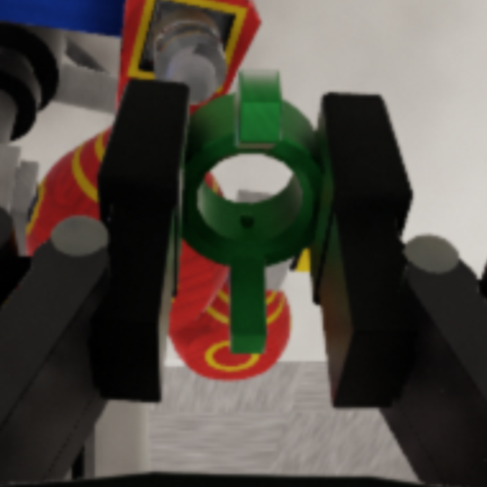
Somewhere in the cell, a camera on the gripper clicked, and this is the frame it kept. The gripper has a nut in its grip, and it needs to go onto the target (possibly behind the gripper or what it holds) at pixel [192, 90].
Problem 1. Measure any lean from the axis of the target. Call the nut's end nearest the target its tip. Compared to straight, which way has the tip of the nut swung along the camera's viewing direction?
Away from the camera
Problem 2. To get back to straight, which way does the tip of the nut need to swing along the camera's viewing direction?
Toward the camera
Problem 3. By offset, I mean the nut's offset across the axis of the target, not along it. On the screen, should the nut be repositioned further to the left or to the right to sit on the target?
It should be repositioned further to the left.
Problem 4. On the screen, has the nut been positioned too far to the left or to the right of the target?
It has been positioned too far to the right.
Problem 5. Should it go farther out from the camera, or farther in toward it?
Farther out from the camera, 1.4 mm.
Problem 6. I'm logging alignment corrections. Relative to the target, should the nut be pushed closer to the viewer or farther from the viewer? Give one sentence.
It should be pushed farther from the viewer.
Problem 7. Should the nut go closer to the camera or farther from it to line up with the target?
Farther
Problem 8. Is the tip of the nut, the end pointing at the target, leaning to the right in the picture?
Yes
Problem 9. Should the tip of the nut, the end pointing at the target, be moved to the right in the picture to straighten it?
No
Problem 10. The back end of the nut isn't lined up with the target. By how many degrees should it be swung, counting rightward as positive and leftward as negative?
+3.4°
